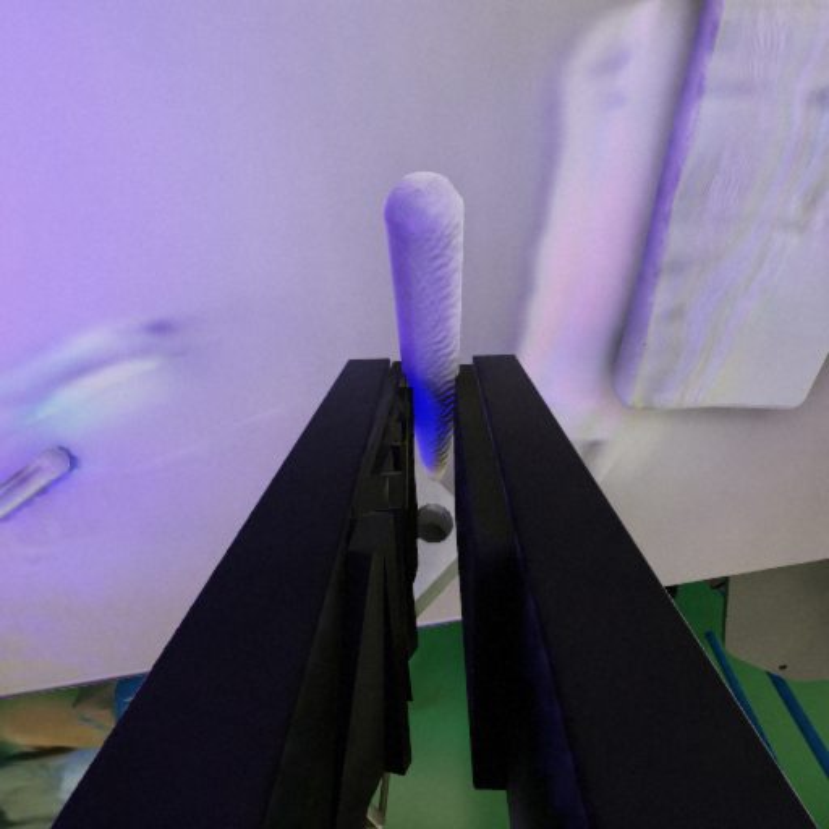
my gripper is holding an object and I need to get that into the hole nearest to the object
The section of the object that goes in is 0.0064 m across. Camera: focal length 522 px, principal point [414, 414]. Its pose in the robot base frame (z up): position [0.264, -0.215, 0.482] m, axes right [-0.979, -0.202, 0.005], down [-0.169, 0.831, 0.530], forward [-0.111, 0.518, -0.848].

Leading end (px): [435, 475]
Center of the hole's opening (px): [433, 522]
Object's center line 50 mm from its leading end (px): [428, 289]
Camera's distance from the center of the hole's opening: 11.9 cm
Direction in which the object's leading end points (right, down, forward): [0.05, 0.54, 0.84]
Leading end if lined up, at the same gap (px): [437, 498]
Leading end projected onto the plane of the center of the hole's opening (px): [431, 502]
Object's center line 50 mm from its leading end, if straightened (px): [460, 315]
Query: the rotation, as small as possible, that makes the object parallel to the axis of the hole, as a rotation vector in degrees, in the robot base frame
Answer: [-4, -3, -4]
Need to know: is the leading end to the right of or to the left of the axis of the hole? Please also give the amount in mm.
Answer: Left, 1 mm
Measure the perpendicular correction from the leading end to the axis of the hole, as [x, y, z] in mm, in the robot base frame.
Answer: [-0.8, 2.3, 4.2]
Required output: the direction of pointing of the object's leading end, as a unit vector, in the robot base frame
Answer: [-0.23, 0.87, -0.43]
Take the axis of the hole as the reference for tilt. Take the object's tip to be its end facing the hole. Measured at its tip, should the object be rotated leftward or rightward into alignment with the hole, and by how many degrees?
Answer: Leftward, 5°
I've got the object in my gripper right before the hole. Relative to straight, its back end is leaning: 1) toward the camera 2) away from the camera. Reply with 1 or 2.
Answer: 2
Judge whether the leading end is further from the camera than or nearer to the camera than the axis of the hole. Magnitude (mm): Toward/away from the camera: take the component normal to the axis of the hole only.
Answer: Further, 5 mm
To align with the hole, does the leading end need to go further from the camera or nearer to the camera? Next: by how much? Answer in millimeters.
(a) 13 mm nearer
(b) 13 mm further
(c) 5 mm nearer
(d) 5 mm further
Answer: c
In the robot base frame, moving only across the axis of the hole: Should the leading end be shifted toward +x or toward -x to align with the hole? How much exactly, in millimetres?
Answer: -x, 1 mm
